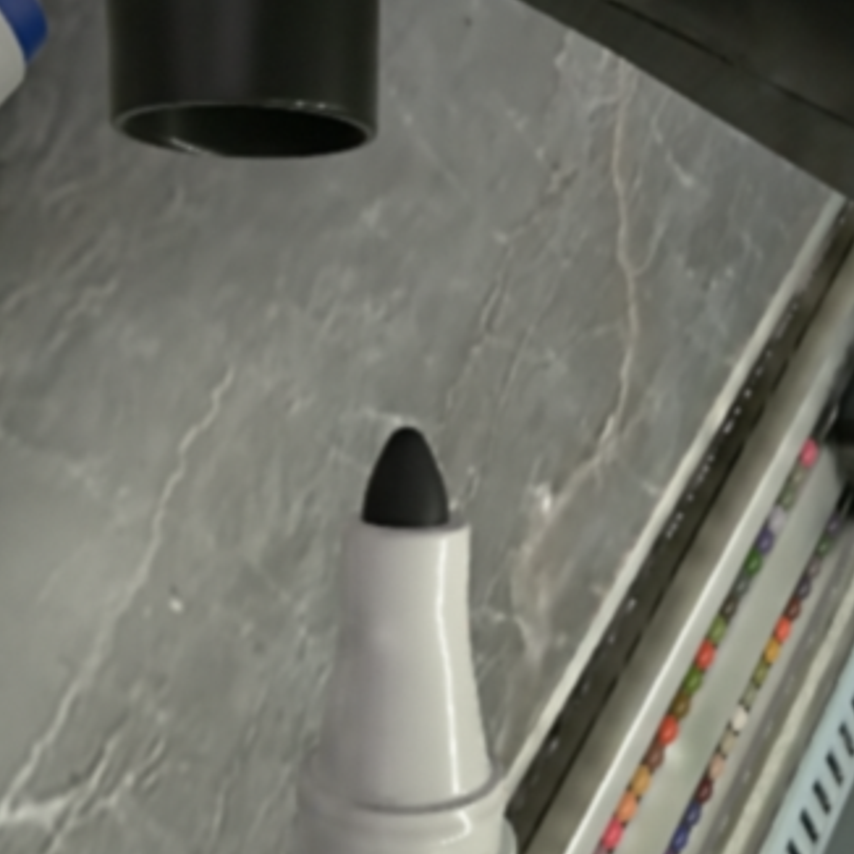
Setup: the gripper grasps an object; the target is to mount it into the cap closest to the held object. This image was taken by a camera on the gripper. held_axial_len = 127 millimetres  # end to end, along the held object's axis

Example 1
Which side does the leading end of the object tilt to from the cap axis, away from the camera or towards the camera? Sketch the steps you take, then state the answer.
If it were straight, the object would be seen about 92° from end-on
It's seen about 98° from end-on
Its back end leans 98 - 92 = 6° away from the camera, so its leading end points towards the camera
Answer: Towards

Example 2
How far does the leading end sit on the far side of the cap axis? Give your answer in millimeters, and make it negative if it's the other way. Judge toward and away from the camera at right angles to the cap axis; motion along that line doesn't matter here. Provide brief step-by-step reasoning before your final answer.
Leading end at [406, 426], cap at [245, 134]
Gap along the axis ≈ 14.8 mm
Pushed straight in, it lands at [413, 112]
Its miss has a component of 26.3 px towards the camera
Scale that way ≈ 4.46 px/mm
Offset = 26.3 / 4.46 = 5.9 mm
Answer: -5.9

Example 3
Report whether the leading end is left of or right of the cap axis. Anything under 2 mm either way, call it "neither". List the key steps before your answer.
Leading end at [406, 426], cap at [245, 134]
Gap along the axis ≈ 14.8 mm
Pushed straight in, it lands at [413, 112]
Its miss has a component of 167.8 px right
Scale that way ≈ 19.83 px/mm
Offset = 167.8 / 19.83 = 8.5 mm
Answer: Right
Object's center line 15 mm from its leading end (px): [402, 695]
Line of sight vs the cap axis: 79°
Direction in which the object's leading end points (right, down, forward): [0.01, -0.94, -0.35]
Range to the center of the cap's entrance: 6.5 cm
